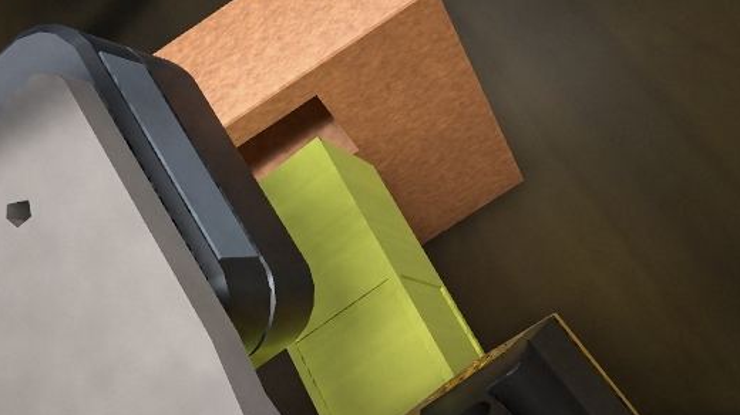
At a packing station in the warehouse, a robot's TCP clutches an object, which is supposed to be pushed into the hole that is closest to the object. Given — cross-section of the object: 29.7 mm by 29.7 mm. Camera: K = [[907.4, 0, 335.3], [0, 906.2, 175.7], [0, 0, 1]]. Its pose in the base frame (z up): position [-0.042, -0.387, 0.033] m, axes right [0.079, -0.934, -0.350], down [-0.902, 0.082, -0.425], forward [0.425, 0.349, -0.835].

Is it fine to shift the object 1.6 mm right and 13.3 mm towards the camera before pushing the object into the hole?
No. That move goes the wrong way. Tilt the object's back end 8° towards the camera, pivoting on its leading end. Roll it 11° clockwise, as seen from its back end. Shift the object 1.6 mm right and 13.3 mm away from the camera. Then slide it straight in.
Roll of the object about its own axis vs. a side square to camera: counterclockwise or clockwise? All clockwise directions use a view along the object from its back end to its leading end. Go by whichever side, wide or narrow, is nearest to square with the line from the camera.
counterclockwise
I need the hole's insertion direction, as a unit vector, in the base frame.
[0.86, 0.52, 0.00]
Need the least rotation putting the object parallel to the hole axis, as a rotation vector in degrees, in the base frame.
[-4, 7, 1]
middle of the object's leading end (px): (299, 187)
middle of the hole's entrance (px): (289, 156)
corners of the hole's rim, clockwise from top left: (213, 162), (316, 94), (359, 150), (266, 210)
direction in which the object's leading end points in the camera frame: [-0.45, -0.79, 0.43]
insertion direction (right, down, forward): [-0.41, -0.73, 0.54]
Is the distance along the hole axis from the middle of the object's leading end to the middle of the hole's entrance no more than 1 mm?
no
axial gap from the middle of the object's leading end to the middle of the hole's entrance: 19.1 mm
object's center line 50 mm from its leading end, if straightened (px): (391, 361)
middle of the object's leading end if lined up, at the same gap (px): (318, 210)
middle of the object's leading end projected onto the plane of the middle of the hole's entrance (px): (270, 132)
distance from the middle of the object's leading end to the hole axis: 13.4 mm
